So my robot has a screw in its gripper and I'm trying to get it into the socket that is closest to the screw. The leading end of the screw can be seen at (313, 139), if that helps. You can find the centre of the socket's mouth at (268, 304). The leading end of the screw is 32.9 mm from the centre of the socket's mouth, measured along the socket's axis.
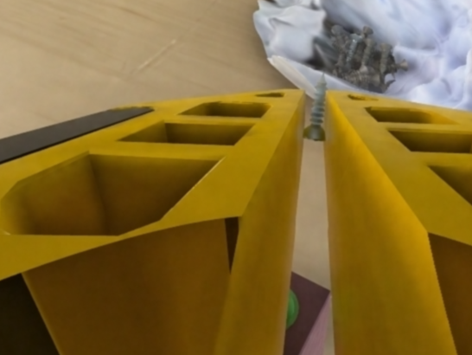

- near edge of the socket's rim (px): (263, 329)
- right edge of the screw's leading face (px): (328, 141)
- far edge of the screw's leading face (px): (313, 135)
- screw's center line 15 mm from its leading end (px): (322, 78)
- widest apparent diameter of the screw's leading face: 29 px
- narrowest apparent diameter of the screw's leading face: 8 px
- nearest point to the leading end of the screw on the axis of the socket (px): (292, 144)
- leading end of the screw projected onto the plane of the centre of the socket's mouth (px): (293, 281)
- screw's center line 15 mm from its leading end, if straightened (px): (322, 78)
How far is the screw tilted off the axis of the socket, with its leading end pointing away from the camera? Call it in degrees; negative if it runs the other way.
0
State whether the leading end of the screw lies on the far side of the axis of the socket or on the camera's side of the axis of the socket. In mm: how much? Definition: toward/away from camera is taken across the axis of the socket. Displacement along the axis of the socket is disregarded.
far side, 7 mm
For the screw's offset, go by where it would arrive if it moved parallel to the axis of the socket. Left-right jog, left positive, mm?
5 mm
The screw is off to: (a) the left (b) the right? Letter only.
b
